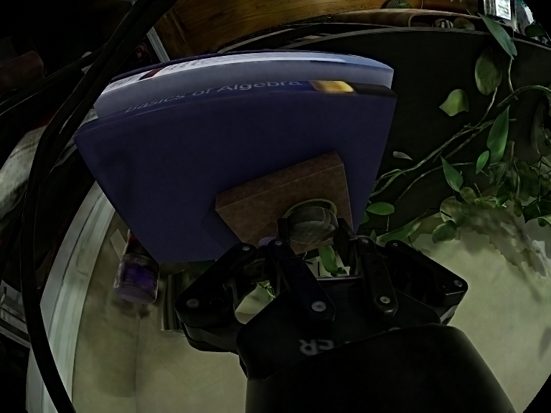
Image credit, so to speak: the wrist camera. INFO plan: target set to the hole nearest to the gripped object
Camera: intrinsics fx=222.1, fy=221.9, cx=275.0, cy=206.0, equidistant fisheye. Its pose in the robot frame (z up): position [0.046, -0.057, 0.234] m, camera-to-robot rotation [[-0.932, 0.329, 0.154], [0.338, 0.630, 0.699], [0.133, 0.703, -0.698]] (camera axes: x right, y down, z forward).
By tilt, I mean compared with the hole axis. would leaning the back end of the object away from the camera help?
no
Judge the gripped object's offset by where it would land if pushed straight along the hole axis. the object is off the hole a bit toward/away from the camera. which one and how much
toward, 4.4 mm
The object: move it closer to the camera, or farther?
Farther
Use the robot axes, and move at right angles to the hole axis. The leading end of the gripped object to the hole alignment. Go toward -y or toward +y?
+y
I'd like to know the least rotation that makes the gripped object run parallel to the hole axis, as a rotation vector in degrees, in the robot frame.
[4, -9, 0]
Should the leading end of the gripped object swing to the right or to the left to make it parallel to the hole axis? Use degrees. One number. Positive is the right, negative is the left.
-9
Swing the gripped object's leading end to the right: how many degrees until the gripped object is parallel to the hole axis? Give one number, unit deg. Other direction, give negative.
-9
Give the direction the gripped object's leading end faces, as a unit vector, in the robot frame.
[-0.16, -0.07, -0.98]
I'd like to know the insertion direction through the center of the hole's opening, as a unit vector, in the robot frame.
[0.00, 0.00, -1.00]
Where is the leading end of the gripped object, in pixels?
(310, 218)
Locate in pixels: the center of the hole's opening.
(309, 217)
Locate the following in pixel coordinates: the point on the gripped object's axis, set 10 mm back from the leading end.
(311, 228)
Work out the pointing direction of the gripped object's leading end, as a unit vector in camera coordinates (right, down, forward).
[0.00, -0.79, 0.62]
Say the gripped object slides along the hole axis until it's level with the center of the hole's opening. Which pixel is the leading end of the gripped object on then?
(308, 214)
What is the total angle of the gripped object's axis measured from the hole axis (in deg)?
10
